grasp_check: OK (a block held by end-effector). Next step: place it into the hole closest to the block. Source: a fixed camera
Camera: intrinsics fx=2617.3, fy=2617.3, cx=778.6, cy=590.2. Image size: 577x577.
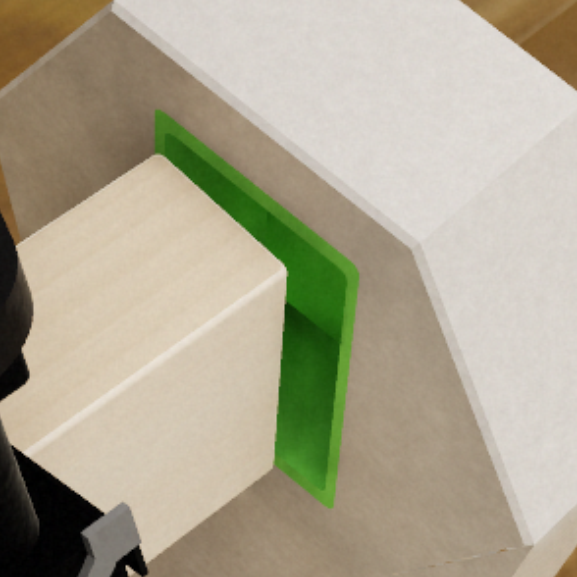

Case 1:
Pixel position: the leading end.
(221, 316)

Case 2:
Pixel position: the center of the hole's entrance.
(249, 322)

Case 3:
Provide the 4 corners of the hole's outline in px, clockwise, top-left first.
(165, 128), (347, 274), (324, 493), (165, 363)

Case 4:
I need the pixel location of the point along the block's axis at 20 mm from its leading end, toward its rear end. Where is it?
(30, 451)

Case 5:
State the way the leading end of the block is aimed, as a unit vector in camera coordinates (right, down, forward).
[0.65, -0.58, 0.48]

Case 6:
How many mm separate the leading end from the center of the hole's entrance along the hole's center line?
2.6 mm

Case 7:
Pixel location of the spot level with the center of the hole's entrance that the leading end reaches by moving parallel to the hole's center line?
(243, 297)

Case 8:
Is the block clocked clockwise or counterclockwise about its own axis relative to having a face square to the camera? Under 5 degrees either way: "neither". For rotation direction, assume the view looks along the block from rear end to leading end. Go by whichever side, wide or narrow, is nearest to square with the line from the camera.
counterclockwise

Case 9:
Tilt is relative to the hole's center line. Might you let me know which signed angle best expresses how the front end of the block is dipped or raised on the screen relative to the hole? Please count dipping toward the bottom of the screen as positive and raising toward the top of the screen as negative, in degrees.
+4°

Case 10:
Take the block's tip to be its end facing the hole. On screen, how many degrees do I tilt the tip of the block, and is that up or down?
4°, up

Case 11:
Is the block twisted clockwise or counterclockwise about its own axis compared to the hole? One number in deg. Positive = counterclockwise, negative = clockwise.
1

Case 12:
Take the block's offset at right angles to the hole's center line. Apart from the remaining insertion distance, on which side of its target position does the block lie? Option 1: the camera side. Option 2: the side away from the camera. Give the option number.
1

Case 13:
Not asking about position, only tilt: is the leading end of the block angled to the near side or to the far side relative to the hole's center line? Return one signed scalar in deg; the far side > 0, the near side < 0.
-1
